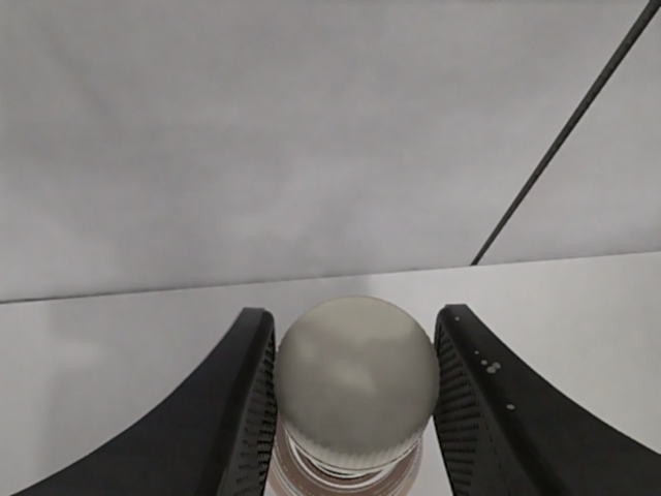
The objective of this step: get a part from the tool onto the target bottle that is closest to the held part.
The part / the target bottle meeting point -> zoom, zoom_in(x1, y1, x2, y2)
zoom_in(190, 176, 510, 496)
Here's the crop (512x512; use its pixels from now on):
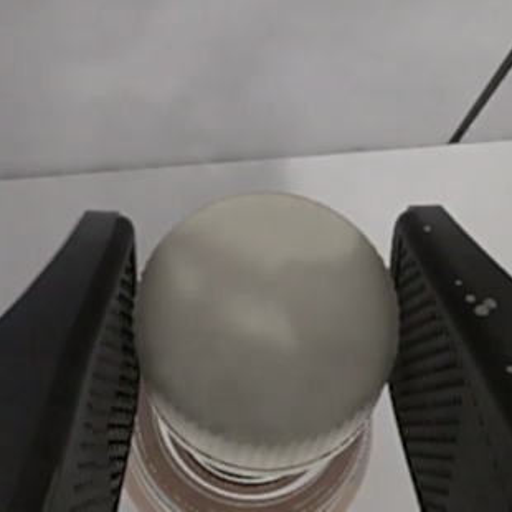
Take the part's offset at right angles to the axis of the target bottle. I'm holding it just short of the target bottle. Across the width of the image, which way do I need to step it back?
To the left.
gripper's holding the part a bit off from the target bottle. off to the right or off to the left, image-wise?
to the right
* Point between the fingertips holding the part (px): [263, 265]
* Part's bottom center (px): [262, 348]
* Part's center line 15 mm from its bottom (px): [266, 308]
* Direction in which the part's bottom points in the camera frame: [0.00, 0.52, 0.86]
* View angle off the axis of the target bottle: 4°
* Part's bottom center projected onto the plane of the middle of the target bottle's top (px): [261, 351]
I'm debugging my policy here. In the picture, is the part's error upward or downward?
Upward
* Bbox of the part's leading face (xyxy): [140, 236, 385, 476]
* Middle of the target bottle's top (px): [252, 395]
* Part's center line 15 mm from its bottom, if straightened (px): [267, 334]
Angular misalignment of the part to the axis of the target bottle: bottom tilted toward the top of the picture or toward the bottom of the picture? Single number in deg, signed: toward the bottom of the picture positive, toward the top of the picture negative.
11
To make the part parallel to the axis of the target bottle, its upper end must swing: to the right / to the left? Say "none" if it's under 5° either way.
none
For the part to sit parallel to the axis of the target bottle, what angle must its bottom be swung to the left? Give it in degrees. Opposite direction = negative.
0
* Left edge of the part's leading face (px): [140, 348]
